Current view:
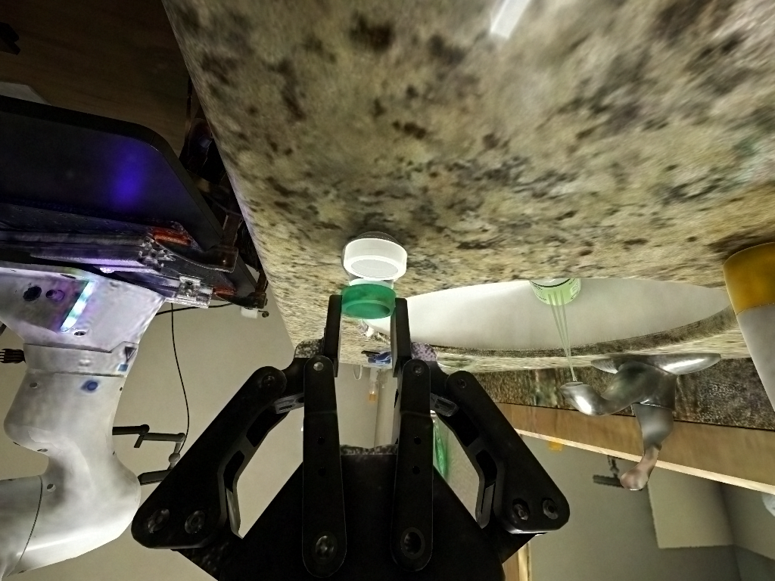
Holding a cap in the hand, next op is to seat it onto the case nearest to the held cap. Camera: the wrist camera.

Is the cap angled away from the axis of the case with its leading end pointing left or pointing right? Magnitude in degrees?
4 deg left
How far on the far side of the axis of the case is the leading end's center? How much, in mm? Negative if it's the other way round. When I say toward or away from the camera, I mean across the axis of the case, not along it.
-12
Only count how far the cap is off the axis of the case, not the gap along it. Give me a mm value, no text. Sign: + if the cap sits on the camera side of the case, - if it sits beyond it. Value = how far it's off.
12
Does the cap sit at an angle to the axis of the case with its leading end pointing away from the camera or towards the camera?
away
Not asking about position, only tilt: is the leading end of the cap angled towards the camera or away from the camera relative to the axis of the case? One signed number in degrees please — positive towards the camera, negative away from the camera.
-6
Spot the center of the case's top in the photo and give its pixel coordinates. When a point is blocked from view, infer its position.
(370, 285)
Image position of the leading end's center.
(368, 295)
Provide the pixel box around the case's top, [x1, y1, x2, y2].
[348, 277, 393, 292]
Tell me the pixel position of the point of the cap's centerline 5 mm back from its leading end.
(368, 303)
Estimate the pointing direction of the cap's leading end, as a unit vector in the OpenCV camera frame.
[0.00, -0.91, 0.40]
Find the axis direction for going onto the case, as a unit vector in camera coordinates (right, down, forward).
[0.08, -0.95, 0.31]
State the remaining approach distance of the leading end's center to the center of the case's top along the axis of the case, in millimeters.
10 mm
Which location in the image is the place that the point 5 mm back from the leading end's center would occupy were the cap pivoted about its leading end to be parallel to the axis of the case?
(367, 304)
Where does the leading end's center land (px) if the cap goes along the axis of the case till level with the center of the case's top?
(370, 278)
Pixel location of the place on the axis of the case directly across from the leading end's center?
(369, 301)
